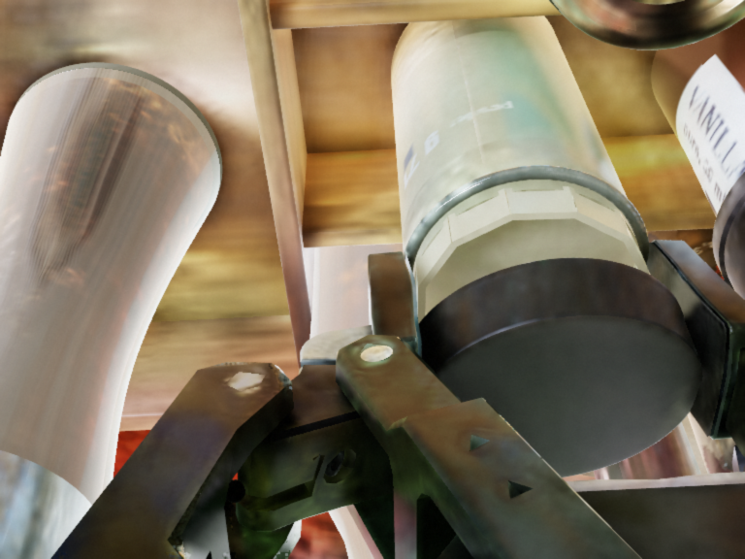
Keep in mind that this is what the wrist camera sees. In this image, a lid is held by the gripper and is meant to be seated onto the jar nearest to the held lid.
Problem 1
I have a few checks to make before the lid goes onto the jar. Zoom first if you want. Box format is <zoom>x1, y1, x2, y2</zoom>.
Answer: <zoom>290, 120, 720, 550</zoom>
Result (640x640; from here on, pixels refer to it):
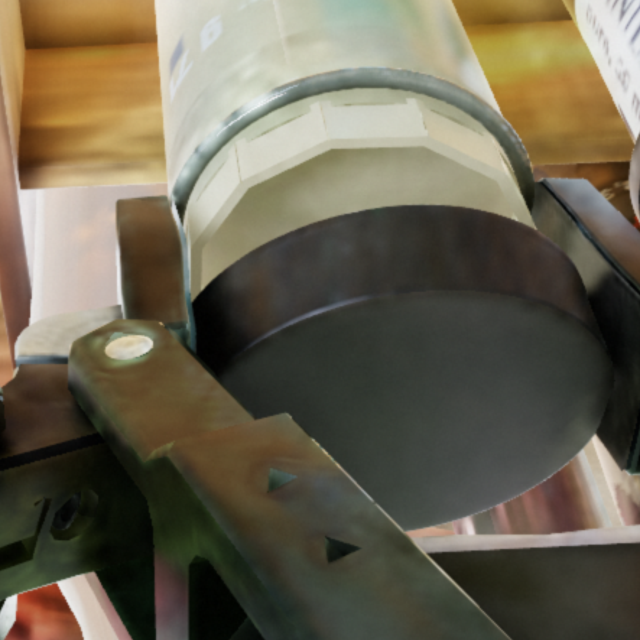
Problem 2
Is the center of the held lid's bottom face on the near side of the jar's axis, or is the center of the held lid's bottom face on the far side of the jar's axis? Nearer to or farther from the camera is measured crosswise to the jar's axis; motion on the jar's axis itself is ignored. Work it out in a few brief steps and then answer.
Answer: Leading end at (374, 347), jar at (360, 277)
Gap along the axis ≈ 9.9 mm
Pushed straight on, it lands at (361, 292)
Its miss has a component of 15.3 px to the far side
Scale that way ≈ 5.82 px/mm
Offset = 15.3 / 5.82 = 2.6 mm
=> Far side
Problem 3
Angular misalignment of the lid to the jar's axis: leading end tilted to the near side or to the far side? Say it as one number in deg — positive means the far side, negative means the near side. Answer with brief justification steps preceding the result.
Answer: Leading end at (374, 347)
10 mm back along its center line: (391, 416)
If it were straight, that would be at (389, 408)
The difference has a component of 8.6 px to the far side
At about 5.83 px/mm, that's 8.6 / 5.83 = 1.5 mm
Its rear end leans asin(1.5 / 10) = 9° that way, so its leading end points to the near side
=> -9
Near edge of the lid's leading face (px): (342, 212)
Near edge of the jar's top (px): (327, 139)
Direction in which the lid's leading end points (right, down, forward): [-0.06, -0.74, 0.67]
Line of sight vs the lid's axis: 54°
